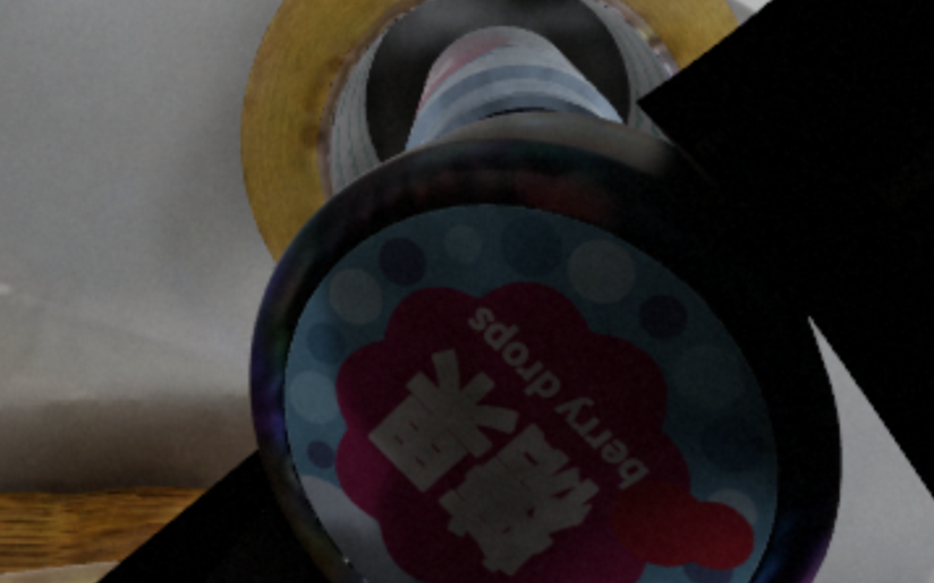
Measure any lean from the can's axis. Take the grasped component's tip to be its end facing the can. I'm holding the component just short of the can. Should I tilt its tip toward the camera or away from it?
Toward the camera.

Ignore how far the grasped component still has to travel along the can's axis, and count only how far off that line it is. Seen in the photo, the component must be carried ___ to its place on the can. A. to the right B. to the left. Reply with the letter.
A

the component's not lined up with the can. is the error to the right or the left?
to the left

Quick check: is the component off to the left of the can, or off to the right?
It's off to the left.

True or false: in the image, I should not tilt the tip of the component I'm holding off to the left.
False

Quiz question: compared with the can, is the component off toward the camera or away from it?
Toward it
